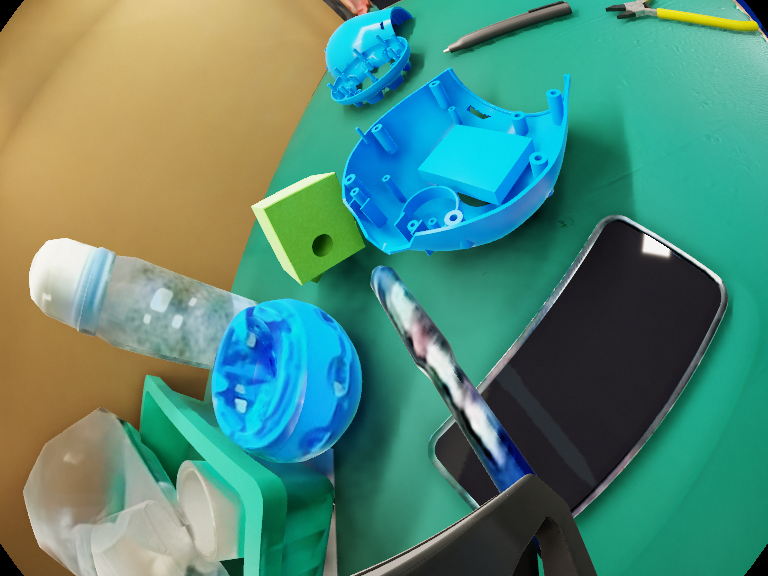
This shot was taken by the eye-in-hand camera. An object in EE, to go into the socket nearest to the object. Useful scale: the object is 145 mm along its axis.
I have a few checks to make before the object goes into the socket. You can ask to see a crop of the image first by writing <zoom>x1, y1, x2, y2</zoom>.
<zoom>270, 190, 450, 370</zoom>
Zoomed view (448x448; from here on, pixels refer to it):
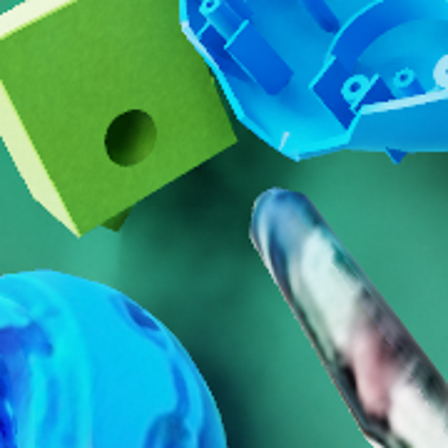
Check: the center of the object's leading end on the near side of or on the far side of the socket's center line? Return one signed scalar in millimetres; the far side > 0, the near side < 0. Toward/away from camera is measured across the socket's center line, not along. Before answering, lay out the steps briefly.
Leading end at [268, 201], socket at [130, 138]
Gap along the axis ≈ 74.4 mm
Pushed straight in, it lands at [121, 138]
Its miss has a component of 8.4 px to the near side
Scale that way ≈ 3.57 px/mm
Offset = 8.4 / 3.57 = 2.4 mm
Final answer: -2.4
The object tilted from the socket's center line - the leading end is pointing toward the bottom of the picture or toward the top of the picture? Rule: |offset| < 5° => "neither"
Up
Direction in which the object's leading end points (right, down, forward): [-0.38, -0.58, 0.72]
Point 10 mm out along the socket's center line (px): [145, 144]
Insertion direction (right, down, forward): [-0.52, -0.26, 0.81]
